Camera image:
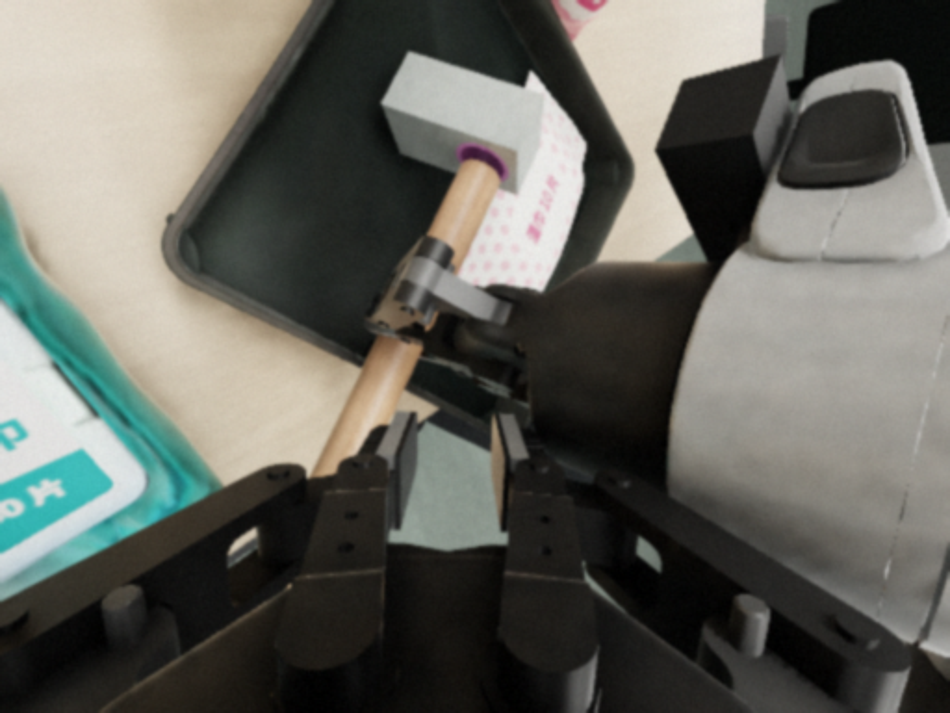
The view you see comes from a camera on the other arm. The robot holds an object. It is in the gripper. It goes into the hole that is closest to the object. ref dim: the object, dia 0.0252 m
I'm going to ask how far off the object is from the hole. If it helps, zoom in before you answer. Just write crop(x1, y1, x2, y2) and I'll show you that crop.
crop(340, 90, 530, 280)
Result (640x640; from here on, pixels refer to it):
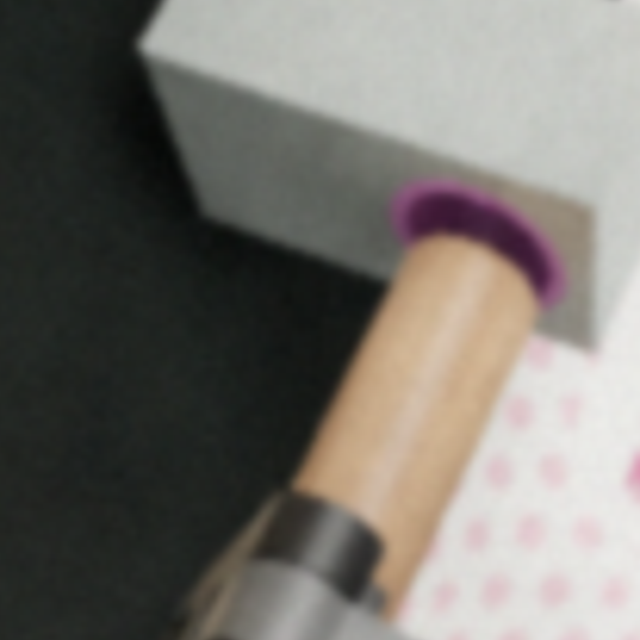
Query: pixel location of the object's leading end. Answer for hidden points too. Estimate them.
[475, 279]
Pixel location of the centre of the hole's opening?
[478, 249]
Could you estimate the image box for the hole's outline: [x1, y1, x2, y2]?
[406, 192, 551, 302]
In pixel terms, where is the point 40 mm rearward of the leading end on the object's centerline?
[382, 475]
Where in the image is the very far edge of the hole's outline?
[461, 285]
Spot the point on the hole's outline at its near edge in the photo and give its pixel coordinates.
[497, 209]
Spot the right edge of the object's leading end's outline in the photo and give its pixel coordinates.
[538, 314]
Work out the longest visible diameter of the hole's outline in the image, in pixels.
161 px
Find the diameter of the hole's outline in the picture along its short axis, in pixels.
84 px
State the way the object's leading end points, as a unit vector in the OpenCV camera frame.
[0.40, -0.90, 0.17]
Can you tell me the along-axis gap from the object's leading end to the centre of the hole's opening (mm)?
2.5 mm
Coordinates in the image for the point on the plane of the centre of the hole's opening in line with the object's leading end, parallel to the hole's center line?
[481, 267]
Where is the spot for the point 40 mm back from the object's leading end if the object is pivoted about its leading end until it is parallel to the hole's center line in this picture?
[380, 477]
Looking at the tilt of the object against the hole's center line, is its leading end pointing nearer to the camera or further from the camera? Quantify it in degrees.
further, 1.2 degrees
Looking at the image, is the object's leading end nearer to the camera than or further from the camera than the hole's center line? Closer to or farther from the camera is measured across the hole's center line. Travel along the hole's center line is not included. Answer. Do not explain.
further
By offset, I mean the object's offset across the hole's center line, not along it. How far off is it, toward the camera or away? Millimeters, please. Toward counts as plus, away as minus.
-4.8 mm
